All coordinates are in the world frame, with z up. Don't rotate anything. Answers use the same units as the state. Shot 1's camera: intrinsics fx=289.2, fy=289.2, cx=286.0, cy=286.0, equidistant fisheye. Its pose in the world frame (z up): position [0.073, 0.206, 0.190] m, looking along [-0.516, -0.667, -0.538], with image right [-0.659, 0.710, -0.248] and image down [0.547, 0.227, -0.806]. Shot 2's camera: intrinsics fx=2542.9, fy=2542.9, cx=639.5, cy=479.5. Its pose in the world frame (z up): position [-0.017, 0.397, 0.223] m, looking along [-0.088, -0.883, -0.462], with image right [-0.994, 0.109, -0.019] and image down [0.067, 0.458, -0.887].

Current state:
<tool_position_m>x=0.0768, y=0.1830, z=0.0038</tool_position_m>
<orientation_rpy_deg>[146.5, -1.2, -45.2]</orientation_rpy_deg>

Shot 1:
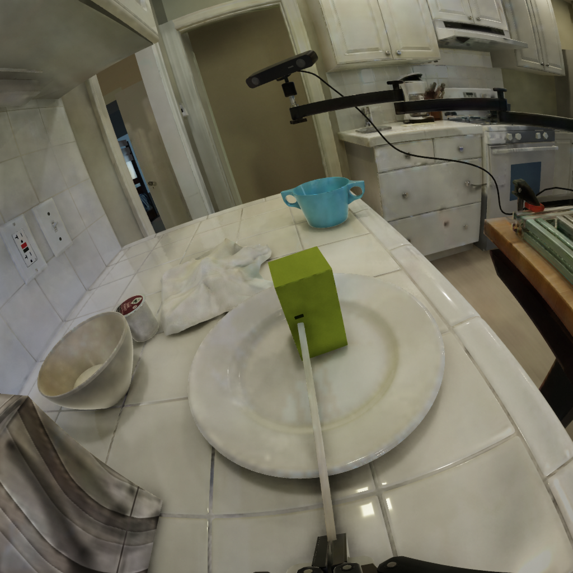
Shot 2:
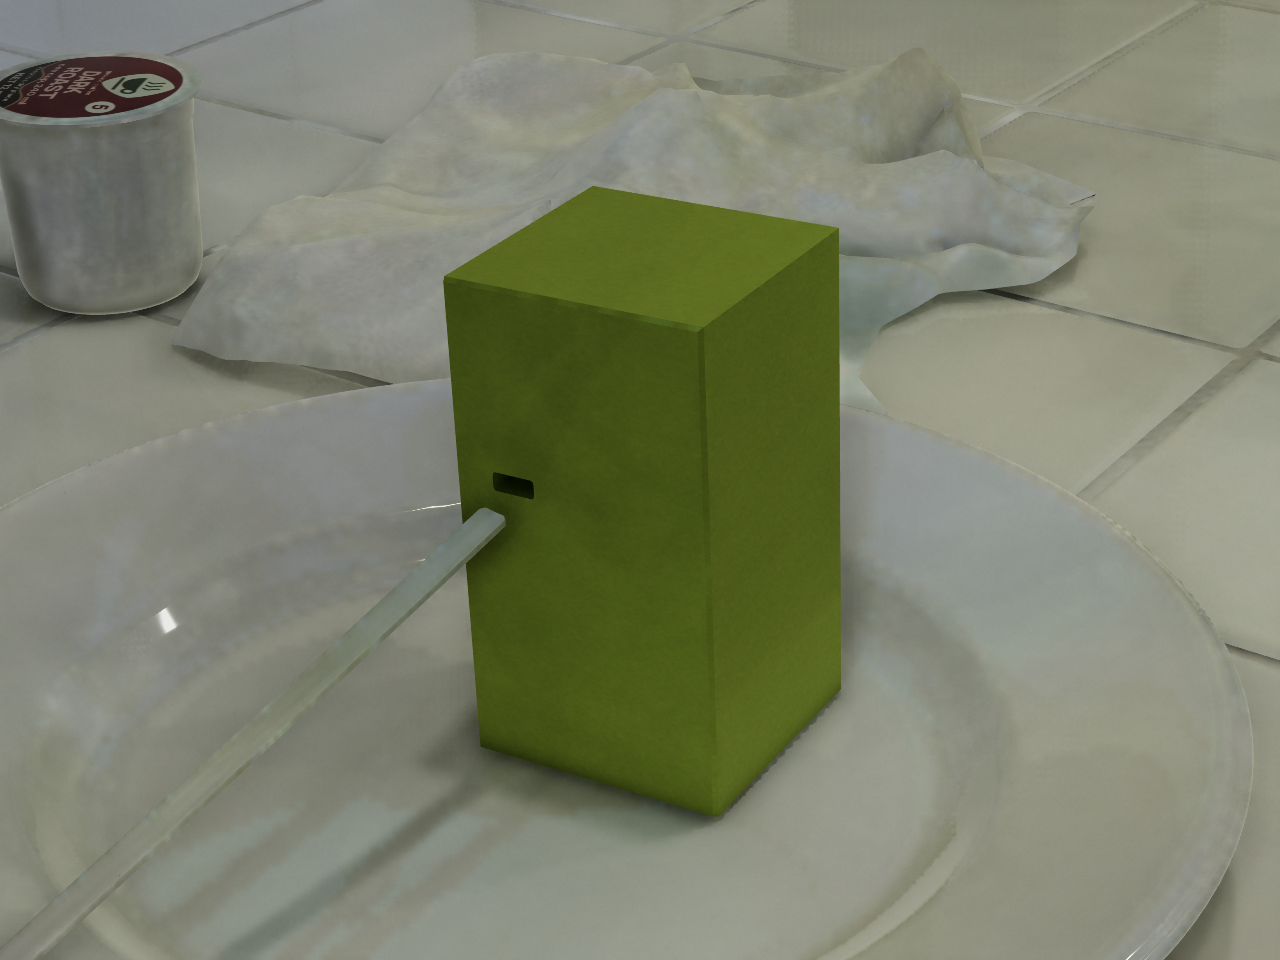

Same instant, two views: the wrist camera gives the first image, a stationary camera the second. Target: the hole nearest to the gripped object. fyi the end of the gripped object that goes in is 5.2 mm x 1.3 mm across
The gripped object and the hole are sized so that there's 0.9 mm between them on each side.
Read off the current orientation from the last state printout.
[146.5, -1.2, -45.2]
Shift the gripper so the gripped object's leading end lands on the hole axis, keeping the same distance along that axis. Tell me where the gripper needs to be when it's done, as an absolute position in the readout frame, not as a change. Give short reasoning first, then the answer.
Now at x=0.0768, y=0.1830, z=0.0038
Move by x=-0.0004, y=0.0003, z=0.0029
x: 0.0768 - 0.0004 = 0.0764
y: 0.1830 + 0.0003 = 0.1833
z: 0.0038 + 0.0029 = 0.0067
Answer: x=0.0764, y=0.1833, z=0.0067
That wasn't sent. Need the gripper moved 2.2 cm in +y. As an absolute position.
x=0.0768, y=0.2050, z=0.0038
